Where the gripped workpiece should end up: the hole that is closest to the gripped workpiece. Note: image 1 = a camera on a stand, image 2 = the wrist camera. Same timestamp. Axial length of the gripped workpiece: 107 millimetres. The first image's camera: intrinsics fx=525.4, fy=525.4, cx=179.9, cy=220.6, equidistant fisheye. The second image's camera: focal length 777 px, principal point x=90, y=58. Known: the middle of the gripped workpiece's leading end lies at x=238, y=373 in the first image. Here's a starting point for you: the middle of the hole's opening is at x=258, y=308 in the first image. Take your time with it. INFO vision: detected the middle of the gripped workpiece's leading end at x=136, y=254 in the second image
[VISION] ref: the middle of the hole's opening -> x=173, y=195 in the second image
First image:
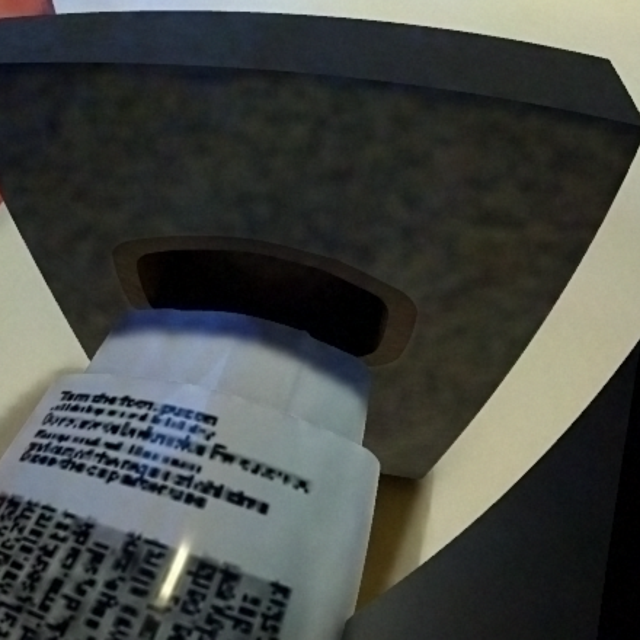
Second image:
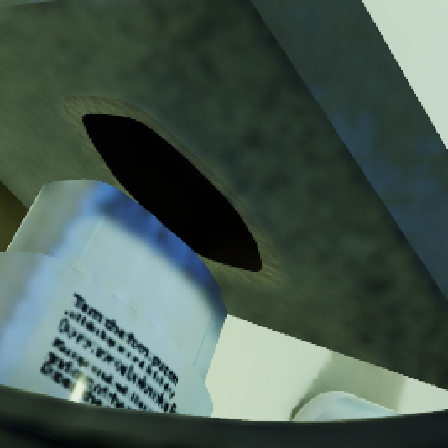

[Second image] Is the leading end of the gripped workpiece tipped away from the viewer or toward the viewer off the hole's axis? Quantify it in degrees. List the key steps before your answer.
If it were straight, the gripped workpiece would be seen about 74° from end-on
It's seen about 65° from end-on
Its back end leans 74 - 65 = 9° toward the viewer, so its leading end points away from the viewer
Final answer: 9 deg away

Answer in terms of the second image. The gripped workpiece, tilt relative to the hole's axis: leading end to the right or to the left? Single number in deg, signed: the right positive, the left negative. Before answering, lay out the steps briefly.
Leading end at x=136, y=254
20 mm back along its center line: x=88, y=364
If it were straight, that would be at x=68, y=357
The difference has a component of 20.0 px to the right
At about 6.57 px/mm, that's 20.0 / 6.57 = 3.0 mm
Its back end leans asin(3.0 / 20) = 9° that way, so its leading end points to the left
Final answer: -9
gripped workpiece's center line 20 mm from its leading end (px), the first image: x=195, y=484
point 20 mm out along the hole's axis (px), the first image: x=222, y=417
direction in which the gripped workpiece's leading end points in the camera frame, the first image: [0.34, -0.54, 0.77]
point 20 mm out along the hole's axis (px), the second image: x=110, y=290
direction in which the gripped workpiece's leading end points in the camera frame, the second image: [0.40, -0.70, 0.59]
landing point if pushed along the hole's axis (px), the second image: x=174, y=196
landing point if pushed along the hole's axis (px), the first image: x=259, y=307
